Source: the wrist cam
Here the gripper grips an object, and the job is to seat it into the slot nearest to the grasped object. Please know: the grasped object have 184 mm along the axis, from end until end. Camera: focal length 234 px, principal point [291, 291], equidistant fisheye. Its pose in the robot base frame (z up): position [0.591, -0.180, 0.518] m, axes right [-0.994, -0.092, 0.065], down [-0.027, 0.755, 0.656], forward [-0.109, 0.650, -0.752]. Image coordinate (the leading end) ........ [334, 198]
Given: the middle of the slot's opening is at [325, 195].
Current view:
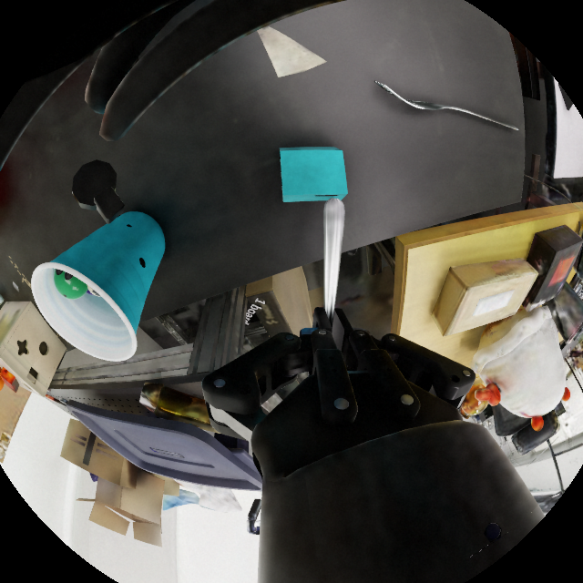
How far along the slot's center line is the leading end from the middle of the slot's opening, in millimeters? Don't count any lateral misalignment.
2.5 mm

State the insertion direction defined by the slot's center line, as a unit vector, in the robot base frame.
[0.11, -0.82, -0.56]

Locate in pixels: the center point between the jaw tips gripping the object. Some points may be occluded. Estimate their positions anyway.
[326, 320]

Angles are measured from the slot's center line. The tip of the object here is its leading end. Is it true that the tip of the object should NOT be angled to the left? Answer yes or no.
no

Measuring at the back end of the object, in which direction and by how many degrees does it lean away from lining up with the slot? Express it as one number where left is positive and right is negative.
+6°

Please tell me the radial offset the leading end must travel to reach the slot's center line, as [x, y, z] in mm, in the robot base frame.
[5.7, 1.4, -1.0]

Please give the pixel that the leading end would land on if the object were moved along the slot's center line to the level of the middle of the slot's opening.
[334, 195]

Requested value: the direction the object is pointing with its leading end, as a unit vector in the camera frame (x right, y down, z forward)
[0.03, -0.99, -0.17]

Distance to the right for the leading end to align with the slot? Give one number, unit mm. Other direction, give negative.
-6.0

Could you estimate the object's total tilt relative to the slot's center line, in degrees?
6
